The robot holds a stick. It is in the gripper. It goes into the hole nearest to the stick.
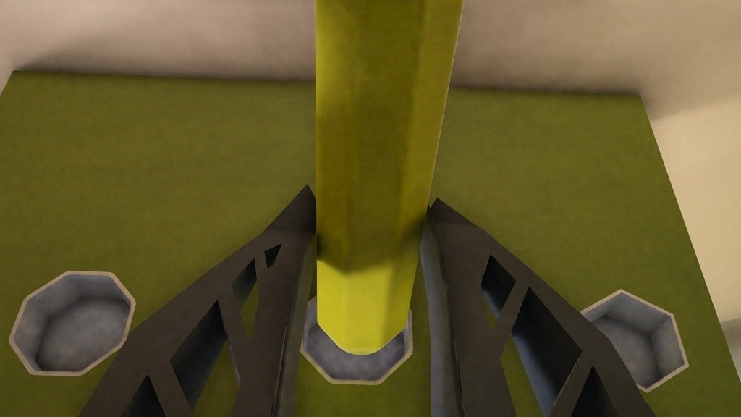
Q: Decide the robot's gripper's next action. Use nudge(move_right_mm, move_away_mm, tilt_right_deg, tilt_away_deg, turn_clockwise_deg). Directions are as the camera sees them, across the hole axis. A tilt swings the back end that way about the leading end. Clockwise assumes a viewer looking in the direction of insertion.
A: nudge(-0.8, 0.2, -1, -8, 0)

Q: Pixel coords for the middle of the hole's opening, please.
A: (356, 329)

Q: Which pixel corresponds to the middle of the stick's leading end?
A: (360, 329)

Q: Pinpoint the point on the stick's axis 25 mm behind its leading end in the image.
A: (367, 250)

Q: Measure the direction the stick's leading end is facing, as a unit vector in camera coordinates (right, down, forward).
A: [-0.06, 0.69, 0.72]

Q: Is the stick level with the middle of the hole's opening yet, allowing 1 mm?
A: yes

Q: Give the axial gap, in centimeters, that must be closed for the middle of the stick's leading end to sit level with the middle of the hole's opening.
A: 0.08 cm

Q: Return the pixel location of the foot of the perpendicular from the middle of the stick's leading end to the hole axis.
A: (356, 327)

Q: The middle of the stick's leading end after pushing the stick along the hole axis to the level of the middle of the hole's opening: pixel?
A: (360, 330)

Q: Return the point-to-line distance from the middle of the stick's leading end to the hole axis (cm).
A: 0.08
